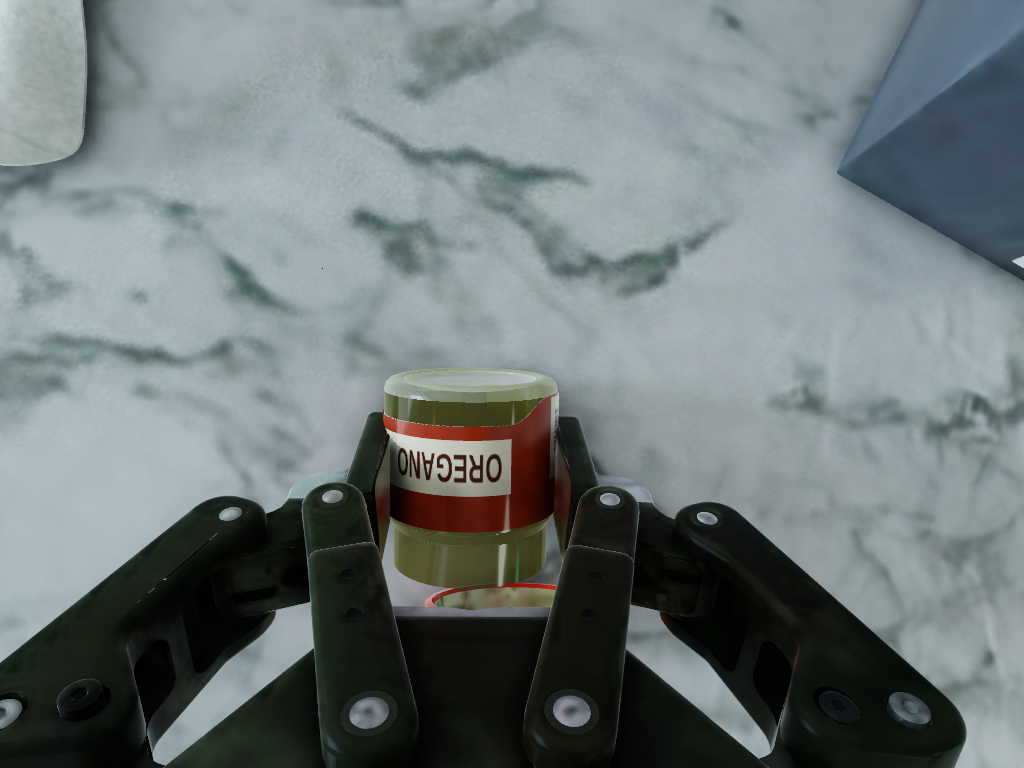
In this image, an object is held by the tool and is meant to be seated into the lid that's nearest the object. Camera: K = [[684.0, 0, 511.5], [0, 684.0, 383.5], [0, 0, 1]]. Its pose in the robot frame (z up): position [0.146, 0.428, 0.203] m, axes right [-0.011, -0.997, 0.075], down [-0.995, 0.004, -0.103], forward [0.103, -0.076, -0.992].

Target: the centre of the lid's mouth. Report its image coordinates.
(510, 598)
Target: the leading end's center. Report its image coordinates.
(470, 557)
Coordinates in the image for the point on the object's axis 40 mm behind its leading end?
(470, 408)
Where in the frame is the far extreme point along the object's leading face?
(472, 530)
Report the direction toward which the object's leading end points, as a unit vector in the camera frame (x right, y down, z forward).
[-0.01, 0.99, 0.14]
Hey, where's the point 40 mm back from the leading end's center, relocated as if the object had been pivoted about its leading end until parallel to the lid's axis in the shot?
(469, 406)
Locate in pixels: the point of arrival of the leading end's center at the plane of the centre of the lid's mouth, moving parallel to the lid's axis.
(470, 595)
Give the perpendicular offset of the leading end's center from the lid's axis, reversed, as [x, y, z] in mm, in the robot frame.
[0.0, -10.3, 5.2]
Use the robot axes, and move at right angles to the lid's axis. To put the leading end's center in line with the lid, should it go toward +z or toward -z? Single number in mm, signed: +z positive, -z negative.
+5.2
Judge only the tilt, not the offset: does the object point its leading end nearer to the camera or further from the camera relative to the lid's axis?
Further
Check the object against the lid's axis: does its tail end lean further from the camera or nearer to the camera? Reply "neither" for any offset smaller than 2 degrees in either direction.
Nearer
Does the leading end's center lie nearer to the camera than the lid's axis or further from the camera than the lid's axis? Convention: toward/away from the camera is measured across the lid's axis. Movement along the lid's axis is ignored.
Further
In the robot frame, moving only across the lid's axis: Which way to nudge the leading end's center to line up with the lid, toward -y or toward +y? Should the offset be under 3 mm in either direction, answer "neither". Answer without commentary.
-y
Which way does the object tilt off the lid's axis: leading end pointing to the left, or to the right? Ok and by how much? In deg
Left, 0.9 degrees
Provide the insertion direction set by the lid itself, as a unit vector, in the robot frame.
[-1.00, 0.00, 0.00]
